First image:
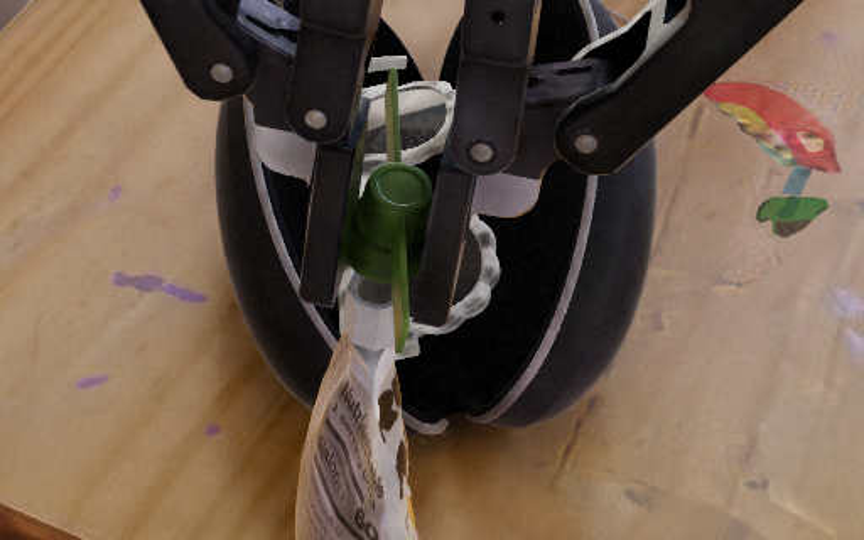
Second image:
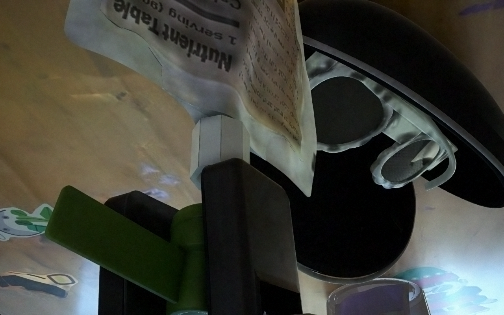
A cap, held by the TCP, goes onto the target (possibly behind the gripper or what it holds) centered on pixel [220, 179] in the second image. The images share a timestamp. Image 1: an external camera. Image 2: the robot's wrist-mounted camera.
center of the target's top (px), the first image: [377, 287]
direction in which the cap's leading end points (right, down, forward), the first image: [-0.18, 0.59, 0.79]
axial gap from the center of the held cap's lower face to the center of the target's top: 11 mm
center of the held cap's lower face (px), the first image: [384, 248]
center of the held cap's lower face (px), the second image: [218, 226]

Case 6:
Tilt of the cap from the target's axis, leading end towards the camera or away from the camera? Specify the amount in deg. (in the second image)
2 deg away

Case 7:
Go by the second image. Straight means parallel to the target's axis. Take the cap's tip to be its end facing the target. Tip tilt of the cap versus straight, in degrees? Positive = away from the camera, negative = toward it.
+2°
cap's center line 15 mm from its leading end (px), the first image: [397, 202]

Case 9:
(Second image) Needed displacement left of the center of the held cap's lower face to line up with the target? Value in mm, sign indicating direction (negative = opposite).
0
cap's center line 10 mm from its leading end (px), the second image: [209, 272]
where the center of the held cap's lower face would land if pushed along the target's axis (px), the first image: [380, 286]
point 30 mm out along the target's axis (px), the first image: [389, 179]

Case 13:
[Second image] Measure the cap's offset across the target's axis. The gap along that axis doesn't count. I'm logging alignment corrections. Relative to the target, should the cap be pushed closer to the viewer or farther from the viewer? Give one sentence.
It should be pushed closer to the viewer.

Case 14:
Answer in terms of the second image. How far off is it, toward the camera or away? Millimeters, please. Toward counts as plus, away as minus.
-1 mm
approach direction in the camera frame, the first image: [-0.09, 0.70, 0.71]
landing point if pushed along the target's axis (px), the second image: [218, 180]
